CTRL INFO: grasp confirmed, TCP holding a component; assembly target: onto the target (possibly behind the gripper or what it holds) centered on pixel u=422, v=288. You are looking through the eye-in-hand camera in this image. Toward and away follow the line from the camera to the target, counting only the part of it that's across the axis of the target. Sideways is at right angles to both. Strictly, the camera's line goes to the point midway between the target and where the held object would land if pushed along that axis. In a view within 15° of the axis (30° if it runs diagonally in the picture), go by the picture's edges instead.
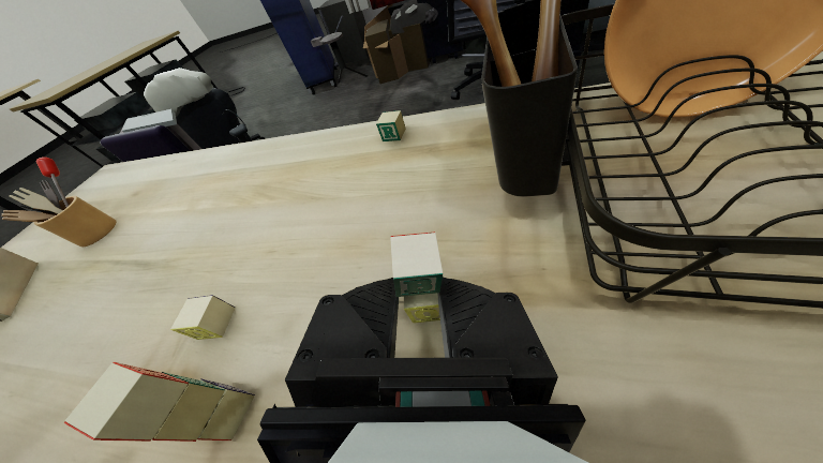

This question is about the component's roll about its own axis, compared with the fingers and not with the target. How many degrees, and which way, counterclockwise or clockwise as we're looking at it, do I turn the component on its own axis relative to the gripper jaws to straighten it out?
5 degrees clockwise
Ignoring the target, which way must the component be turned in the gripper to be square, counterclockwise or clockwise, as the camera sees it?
It must be turned clockwise in the gripper.
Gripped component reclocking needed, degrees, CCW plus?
-5°
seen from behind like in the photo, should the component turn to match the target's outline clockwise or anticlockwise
clockwise
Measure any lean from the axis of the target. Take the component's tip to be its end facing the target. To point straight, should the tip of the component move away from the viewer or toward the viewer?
toward
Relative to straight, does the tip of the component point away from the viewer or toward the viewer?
away
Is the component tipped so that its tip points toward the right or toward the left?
Its tip points toward the left.
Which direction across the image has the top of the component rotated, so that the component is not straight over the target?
Right
